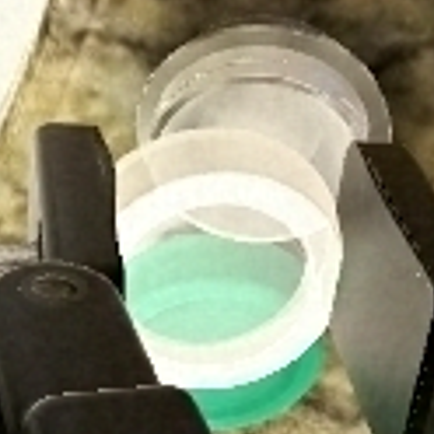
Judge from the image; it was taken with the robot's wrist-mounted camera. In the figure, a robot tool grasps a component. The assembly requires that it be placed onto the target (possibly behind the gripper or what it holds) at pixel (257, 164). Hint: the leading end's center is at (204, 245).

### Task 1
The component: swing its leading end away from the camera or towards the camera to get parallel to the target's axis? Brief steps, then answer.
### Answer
Leading end at (204, 245)
10 mm back along its center line: (215, 293)
If it were straight, that would be at (197, 305)
The difference has a component of 12.0 px towards the camera
At about 6.19 px/mm, that's 12.0 / 6.19 = 1.9 mm
Its tail end leans asin(1.9 / 10) = 11° that way, so its leading end points away from the camera
Final answer: Towards
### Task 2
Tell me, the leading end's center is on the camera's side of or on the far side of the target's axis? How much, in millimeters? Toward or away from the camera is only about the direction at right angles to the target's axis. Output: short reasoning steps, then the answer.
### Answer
Leading end at (204, 245), target at (257, 164)
Gap along the axis ≈ 14.2 mm
Pushed straight on, it lands at (213, 168)
Its miss has a component of 8.3 px away from the camera
Scale that way ≈ 6.16 px/mm
Offset = 8.3 / 6.16 = 1.3 mm
Final answer: 1.3 mm to the far side
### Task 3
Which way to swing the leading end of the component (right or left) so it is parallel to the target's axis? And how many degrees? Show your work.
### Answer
Leading end at (204, 245)
10 mm back along its center line: (215, 293)
If it were straight, that would be at (197, 305)
The difference has a component of 16.8 px right
At about 8.87 px/mm, that's 16.8 / 8.87 = 1.9 mm
Its tail end leans asin(1.9 / 10) = 11° that way, so its leading end points left
Final answer: 11 degrees right
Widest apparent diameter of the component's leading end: 270 px
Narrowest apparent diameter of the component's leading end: 223 px
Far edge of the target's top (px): (247, 243)
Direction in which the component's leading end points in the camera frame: [-0.03, -0.57, 0.82]
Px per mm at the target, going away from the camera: 6.2
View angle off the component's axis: 33 degrees
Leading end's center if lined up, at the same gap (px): (250, 242)
